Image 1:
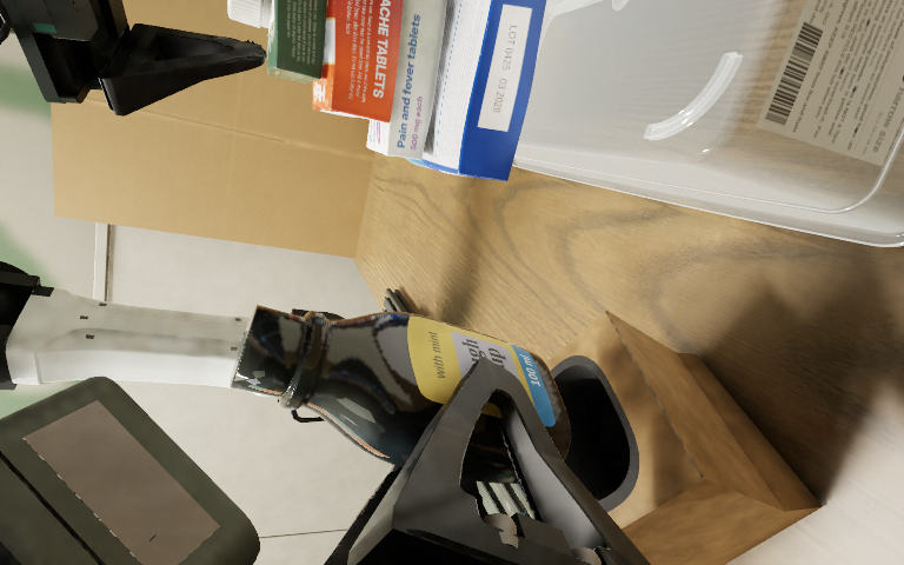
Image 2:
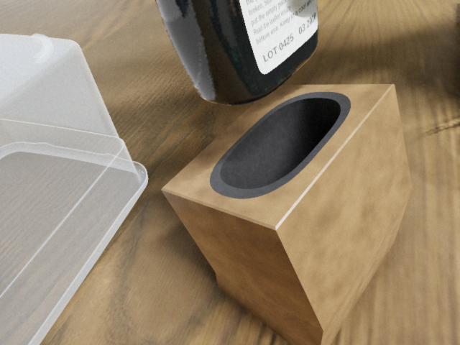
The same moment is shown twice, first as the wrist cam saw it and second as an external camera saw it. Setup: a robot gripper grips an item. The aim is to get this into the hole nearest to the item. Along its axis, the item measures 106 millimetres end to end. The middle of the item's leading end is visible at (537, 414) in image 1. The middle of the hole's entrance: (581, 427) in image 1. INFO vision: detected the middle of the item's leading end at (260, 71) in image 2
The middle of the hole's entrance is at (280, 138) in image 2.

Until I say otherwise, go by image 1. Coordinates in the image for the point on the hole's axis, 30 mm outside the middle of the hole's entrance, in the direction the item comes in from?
(528, 406)

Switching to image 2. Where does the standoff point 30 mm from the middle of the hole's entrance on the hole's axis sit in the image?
(253, 68)

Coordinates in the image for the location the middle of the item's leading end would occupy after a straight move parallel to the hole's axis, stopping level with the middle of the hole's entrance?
(284, 133)

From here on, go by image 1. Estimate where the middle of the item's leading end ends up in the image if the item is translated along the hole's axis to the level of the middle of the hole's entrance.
(584, 433)

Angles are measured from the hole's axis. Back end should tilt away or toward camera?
toward

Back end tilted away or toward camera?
away

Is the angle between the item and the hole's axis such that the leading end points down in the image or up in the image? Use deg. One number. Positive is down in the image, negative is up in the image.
-7

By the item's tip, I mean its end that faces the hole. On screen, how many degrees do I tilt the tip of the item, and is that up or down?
7°, down

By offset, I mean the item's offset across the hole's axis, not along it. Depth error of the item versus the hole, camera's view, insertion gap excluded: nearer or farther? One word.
nearer

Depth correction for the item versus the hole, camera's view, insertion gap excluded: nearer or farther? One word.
farther

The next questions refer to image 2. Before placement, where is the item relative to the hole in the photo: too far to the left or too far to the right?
It's too far to the right.

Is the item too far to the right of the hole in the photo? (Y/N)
Y
